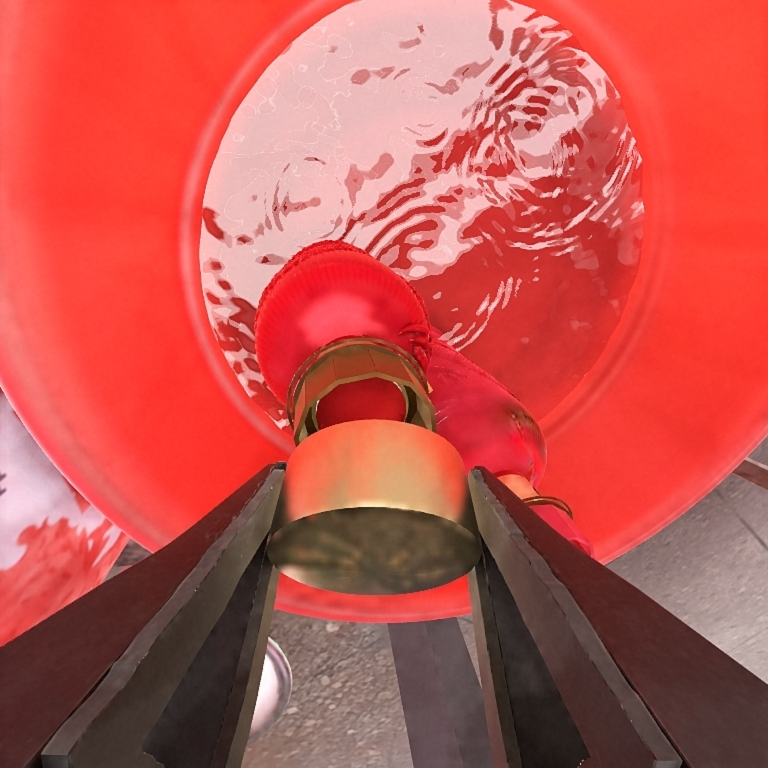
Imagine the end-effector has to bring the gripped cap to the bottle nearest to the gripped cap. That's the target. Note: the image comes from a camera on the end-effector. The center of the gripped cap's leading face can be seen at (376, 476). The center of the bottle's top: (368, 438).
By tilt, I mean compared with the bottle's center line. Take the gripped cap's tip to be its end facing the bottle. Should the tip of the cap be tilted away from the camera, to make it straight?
Yes
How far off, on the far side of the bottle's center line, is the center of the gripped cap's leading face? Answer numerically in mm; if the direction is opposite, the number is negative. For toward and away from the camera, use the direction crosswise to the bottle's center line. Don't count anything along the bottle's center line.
+5.3
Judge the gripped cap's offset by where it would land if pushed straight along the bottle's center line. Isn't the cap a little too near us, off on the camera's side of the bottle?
No
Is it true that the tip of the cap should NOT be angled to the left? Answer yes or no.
no
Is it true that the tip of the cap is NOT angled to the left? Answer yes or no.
yes
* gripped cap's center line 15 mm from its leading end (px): (375, 530)
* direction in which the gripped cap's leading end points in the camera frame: [0.00, -0.68, 0.73]
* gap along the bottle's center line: 10.3 mm
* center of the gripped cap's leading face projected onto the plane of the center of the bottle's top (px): (370, 453)
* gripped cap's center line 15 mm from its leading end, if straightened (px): (386, 518)
